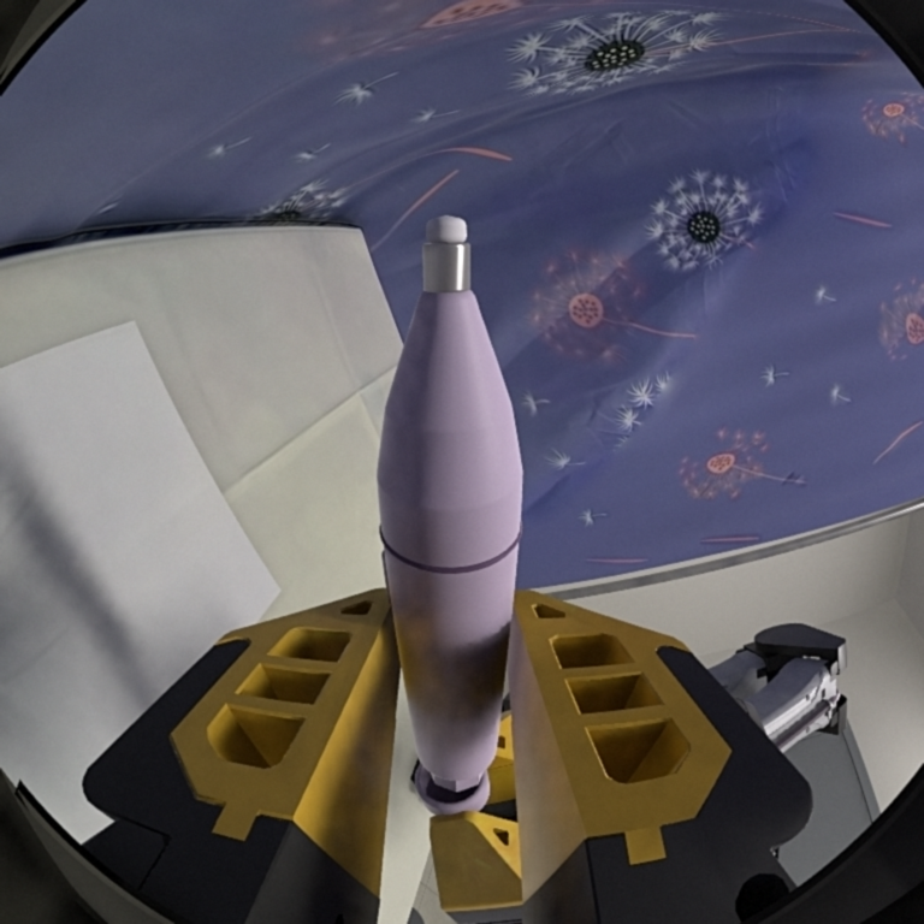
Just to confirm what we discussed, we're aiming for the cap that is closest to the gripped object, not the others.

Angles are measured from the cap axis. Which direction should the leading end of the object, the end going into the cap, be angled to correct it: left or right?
right
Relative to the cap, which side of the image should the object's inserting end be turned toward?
Right
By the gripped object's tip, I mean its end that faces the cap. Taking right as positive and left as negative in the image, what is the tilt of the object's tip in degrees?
-5°
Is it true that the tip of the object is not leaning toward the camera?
Yes
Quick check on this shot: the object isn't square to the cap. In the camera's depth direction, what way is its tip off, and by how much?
Away from the camera, 3°
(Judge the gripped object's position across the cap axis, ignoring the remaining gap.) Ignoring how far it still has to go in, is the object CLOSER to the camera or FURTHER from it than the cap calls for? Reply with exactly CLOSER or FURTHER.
FURTHER
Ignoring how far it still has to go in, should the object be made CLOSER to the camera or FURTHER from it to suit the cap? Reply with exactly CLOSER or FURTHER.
CLOSER
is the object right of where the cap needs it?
yes
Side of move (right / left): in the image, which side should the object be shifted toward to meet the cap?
Left
